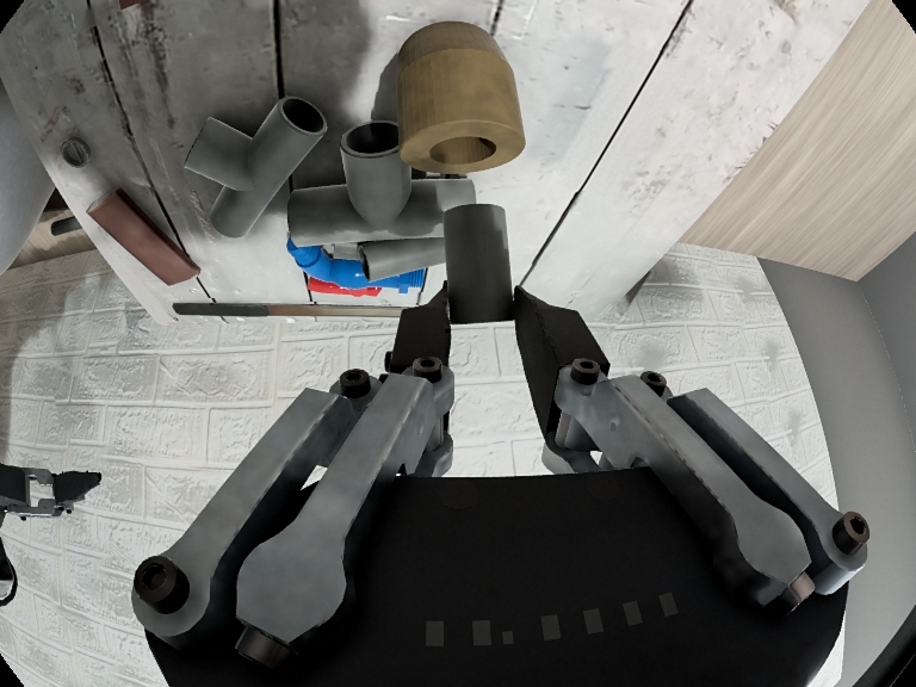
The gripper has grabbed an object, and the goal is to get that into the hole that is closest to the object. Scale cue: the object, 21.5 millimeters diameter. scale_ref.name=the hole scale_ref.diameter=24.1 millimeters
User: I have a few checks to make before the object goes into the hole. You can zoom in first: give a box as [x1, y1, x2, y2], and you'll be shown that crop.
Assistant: [280, 40, 610, 370]
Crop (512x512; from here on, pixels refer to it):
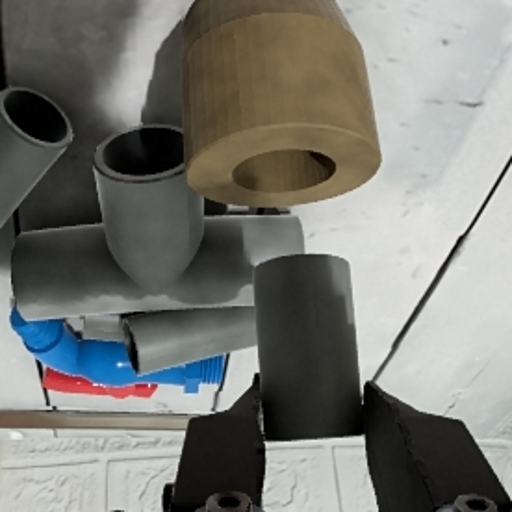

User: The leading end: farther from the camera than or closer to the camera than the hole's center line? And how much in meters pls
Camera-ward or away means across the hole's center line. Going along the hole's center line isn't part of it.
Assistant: 0.0008 m closer

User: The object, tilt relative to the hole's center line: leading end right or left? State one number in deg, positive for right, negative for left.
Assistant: +1

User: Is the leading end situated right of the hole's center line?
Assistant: yes

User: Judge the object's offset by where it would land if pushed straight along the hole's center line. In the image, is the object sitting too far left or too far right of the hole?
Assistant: Right
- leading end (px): (300, 267)
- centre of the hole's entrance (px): (284, 172)
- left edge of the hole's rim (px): (232, 178)
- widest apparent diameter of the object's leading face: 98 px
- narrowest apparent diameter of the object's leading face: 26 px
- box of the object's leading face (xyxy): [251, 252, 349, 280]
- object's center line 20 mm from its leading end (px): (308, 356)
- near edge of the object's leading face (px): (299, 253)
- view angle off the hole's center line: 65°
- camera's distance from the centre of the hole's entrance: 14.2 cm
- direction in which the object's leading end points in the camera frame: [-0.07, -1.00, -0.06]
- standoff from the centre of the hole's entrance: 0.0240 m
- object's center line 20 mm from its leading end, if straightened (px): (309, 356)
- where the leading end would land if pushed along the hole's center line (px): (290, 170)
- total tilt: 1°
